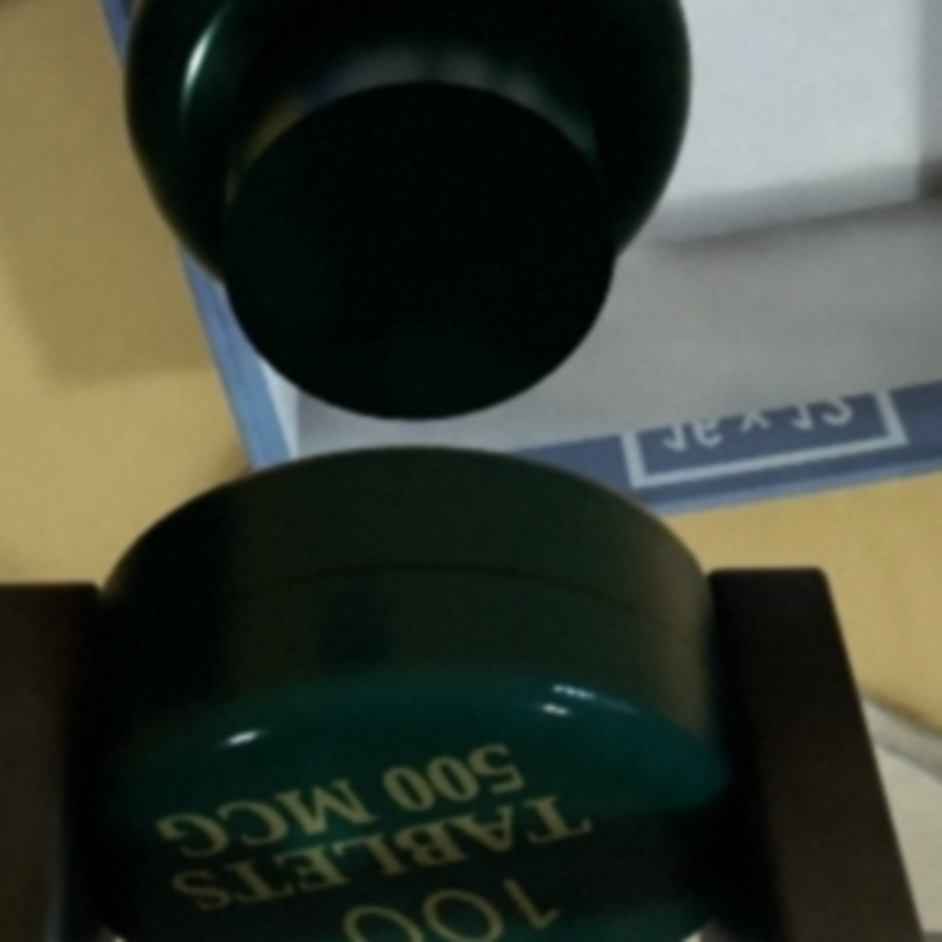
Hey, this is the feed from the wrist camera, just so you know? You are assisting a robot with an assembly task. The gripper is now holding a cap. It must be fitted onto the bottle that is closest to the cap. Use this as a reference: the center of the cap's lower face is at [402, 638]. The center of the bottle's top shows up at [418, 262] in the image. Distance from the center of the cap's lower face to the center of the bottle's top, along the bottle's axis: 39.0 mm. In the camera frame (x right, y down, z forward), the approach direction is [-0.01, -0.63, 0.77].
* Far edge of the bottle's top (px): [426, 422]
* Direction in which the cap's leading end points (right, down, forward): [-0.01, -0.78, 0.62]
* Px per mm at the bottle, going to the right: 12.7
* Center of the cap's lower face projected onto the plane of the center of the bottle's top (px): [387, 305]
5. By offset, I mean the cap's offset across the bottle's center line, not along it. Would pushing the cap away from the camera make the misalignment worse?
Yes
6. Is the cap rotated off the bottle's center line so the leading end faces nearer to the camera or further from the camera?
Nearer
